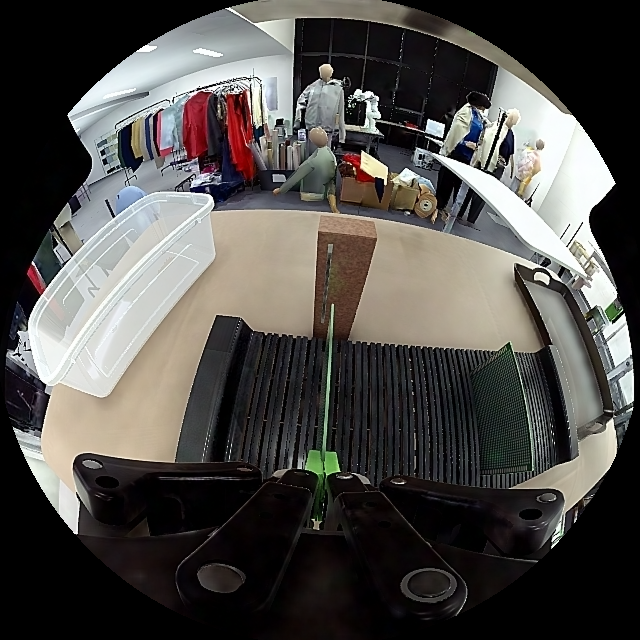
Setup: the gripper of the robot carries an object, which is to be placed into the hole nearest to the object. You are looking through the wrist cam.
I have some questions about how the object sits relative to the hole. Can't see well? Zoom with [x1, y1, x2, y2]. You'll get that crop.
[150, 200, 480, 530]
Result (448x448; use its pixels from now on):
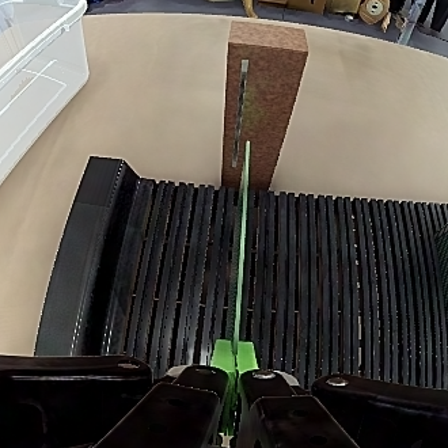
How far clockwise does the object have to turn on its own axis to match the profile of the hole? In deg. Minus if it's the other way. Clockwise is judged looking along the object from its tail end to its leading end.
0
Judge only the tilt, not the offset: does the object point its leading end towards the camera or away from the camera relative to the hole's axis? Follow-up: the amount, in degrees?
away, 9°
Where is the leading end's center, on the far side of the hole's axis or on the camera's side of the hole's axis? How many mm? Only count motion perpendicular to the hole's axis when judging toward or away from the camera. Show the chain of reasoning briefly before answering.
Leading end at x=240, y=189, hole at x=238, y=123
Gap along the axis ≈ 33.2 mm
Pushed straight in, it lands at x=244, y=146
Its miss has a component of 22.1 px away from the camera
Scale that way ≈ 1.0 px/mm
Offset = 22.1 / 1.0 = 22.1 mm
Answer: far side, 22.1 mm
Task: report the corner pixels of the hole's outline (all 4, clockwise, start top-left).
x=241, y=71, x=246, y=71, x=236, y=161, x=232, y=161
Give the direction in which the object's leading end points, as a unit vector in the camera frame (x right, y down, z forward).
[0.07, -0.72, 0.69]
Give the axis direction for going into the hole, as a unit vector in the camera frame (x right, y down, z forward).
[0.08, -0.82, 0.56]
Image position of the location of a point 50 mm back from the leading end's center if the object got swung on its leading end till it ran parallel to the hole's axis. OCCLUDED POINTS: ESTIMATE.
x=234, y=269
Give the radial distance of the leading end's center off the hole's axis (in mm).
22.7 mm
